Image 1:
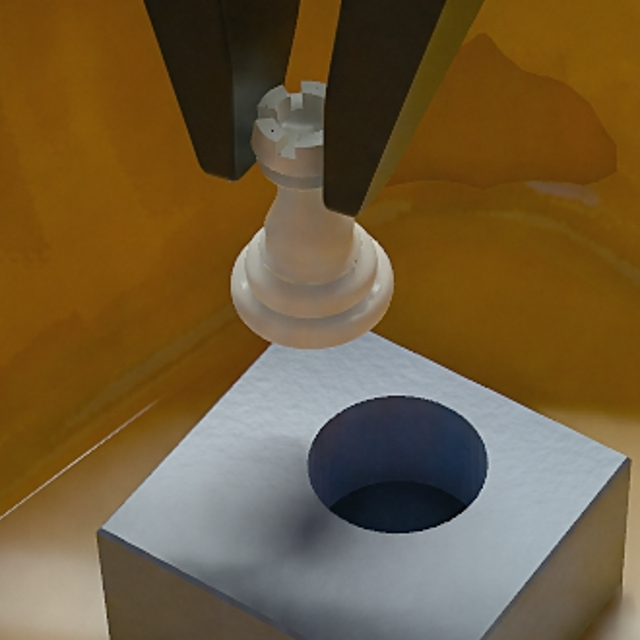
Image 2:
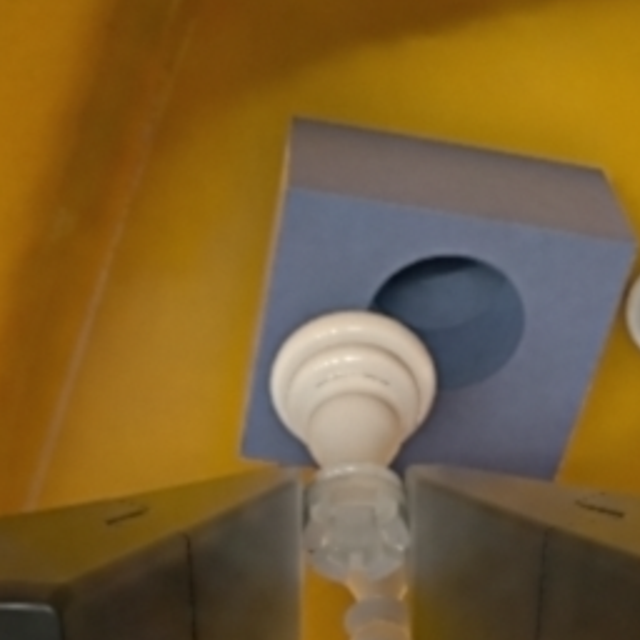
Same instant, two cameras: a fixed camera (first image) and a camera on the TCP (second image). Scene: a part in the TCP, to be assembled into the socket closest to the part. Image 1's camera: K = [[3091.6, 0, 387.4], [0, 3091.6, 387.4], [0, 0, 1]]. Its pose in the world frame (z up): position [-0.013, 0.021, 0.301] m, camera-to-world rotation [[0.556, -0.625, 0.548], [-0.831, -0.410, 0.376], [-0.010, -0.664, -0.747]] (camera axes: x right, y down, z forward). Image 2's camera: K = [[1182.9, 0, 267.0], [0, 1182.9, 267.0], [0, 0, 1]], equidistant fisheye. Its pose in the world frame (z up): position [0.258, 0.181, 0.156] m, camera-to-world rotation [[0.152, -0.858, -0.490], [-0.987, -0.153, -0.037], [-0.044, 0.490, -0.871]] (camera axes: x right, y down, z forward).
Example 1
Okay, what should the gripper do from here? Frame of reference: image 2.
Move the part 11.9 mm right and 6.3 mm to the far side. Then slide it straight in.
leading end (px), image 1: [312, 294]
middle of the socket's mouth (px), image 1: [397, 463]
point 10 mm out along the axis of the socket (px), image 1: [397, 406]
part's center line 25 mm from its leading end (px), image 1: [304, 135]
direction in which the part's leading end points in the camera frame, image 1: [0.02, 0.66, 0.75]
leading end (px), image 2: [352, 376]
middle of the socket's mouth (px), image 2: [445, 325]
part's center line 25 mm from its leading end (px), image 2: [355, 522]
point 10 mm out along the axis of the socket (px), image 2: [452, 368]
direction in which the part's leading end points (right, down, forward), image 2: [0.05, -0.49, 0.87]
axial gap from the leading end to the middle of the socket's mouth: 18.8 mm
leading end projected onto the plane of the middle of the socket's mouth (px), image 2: [350, 293]
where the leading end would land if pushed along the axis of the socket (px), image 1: [317, 402]
